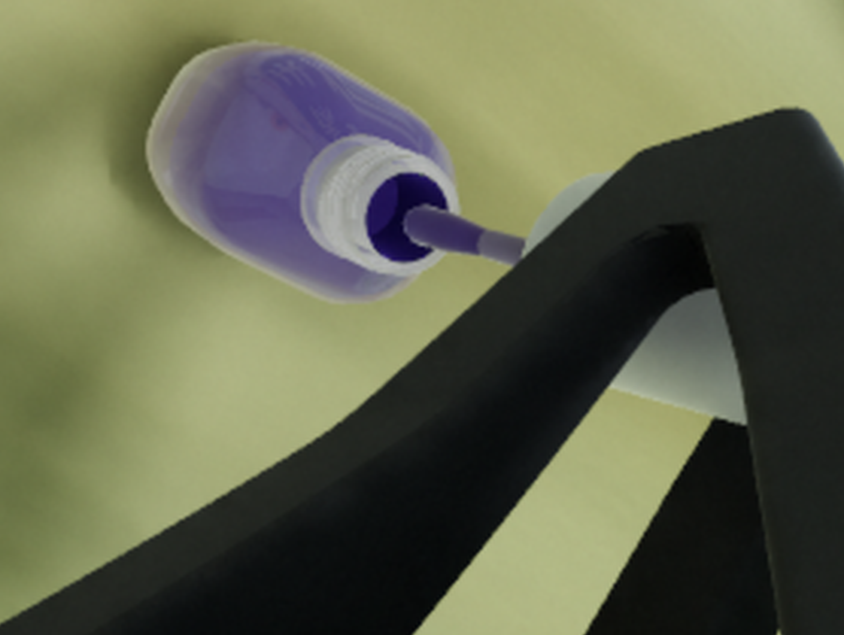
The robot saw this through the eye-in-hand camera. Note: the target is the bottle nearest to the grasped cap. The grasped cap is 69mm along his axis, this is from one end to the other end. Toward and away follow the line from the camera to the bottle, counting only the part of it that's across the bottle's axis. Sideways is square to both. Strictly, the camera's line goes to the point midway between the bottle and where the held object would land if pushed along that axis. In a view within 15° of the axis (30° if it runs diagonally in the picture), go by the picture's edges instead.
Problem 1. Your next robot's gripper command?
Tilt the grasped cap's rear end 3.8 degrees toward the bottom of the picture and 6.8 degrees toward the viewer, pivoting on its leading end. Then push it straight in.
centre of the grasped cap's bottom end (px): [415, 222]
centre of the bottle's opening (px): [408, 218]
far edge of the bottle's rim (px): [444, 233]
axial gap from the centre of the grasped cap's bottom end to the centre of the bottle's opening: 2.1 mm
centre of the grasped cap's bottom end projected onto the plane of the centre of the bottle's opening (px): [406, 218]
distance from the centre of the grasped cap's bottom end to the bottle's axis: 0.2 mm
